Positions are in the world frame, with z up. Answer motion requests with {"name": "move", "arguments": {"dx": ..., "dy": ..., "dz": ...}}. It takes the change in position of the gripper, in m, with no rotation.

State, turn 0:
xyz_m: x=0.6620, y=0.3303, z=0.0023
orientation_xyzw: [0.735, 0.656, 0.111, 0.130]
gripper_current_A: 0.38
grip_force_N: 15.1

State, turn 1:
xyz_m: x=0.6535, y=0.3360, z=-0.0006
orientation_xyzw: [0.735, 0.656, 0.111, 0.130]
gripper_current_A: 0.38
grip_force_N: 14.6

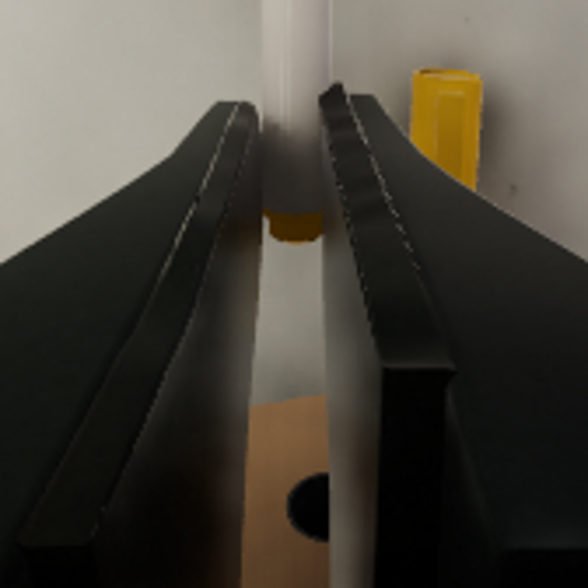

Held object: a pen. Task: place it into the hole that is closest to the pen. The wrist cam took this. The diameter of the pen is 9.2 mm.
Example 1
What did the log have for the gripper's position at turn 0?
x=0.6620, y=0.3303, z=0.0023
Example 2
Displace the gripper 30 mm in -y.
{"name": "move", "arguments": {"dx": 0.0000, "dy": -0.0300, "dz": 0.0000}}
